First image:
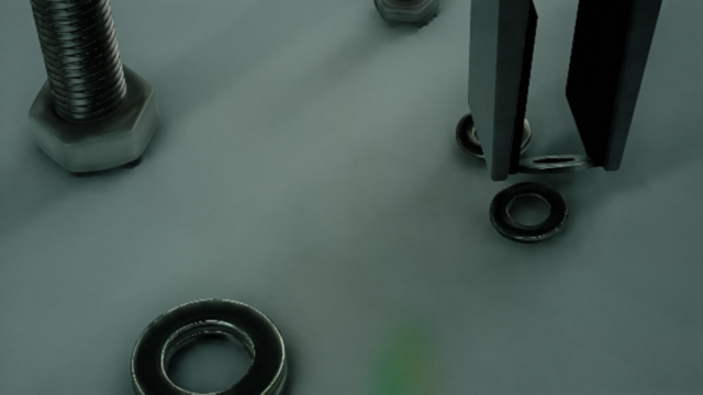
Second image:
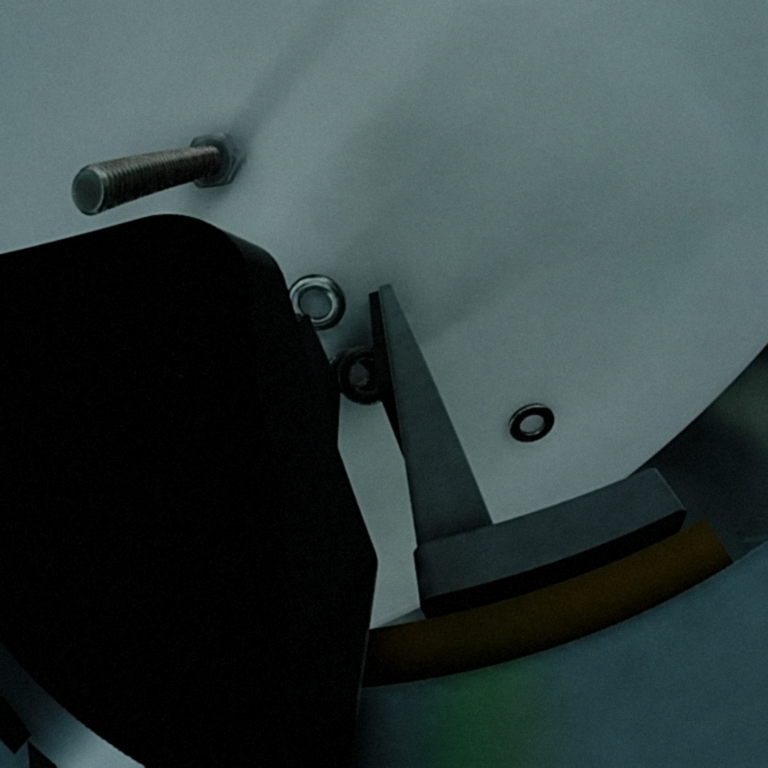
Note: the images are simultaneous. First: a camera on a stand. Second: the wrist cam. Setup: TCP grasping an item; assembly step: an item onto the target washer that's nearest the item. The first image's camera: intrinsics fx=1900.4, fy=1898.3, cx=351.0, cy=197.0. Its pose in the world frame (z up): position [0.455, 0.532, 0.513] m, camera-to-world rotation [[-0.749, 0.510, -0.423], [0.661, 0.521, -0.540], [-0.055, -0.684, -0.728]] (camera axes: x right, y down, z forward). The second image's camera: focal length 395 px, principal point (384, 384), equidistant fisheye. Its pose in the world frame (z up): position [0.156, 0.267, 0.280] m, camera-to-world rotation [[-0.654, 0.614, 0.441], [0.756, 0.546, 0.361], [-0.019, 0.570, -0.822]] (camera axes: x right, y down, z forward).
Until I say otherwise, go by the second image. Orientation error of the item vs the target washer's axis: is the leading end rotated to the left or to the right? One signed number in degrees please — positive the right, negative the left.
11
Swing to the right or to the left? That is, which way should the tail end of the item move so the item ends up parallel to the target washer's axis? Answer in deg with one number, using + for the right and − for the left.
11
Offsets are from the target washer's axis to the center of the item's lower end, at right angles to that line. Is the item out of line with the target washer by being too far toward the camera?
Yes
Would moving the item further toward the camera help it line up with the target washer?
No
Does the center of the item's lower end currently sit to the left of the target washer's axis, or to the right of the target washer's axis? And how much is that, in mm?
right, 4.8 mm
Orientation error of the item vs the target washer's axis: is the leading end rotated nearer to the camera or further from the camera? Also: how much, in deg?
further, 37°
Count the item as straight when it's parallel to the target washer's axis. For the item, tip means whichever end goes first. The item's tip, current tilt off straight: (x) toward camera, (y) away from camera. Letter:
y
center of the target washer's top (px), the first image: (528, 209)
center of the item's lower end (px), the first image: (554, 168)
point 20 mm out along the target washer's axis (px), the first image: (530, 153)
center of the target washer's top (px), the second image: (352, 374)
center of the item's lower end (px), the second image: (367, 375)
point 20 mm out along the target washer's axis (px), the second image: (347, 409)
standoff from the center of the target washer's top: 9.2 mm
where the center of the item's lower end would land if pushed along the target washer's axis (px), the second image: (368, 360)
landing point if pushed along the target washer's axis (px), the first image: (553, 193)
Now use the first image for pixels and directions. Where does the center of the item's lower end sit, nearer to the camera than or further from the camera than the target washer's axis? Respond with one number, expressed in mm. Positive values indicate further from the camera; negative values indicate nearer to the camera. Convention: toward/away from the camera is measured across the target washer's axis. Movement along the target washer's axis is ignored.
5.6
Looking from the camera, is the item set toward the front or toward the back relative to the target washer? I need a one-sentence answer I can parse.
It is set toward the back.
